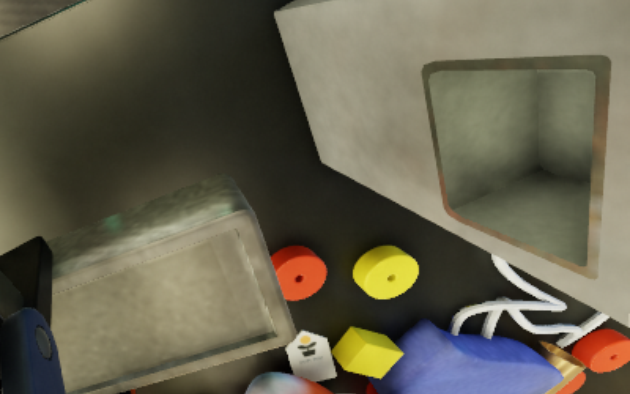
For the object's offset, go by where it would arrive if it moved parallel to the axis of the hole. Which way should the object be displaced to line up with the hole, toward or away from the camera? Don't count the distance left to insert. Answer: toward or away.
toward

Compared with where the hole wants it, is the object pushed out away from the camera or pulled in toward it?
Pushed out

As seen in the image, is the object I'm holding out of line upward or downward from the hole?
upward

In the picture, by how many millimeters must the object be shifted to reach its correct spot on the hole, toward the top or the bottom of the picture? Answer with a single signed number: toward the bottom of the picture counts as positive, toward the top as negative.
+4.8 mm

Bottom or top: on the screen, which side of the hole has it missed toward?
top

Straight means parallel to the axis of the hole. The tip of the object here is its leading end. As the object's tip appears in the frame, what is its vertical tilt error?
Tip tilted down

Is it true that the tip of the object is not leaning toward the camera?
No

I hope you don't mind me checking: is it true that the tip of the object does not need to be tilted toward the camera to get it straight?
Yes

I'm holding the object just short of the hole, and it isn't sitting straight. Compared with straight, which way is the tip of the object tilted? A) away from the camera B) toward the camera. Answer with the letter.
B
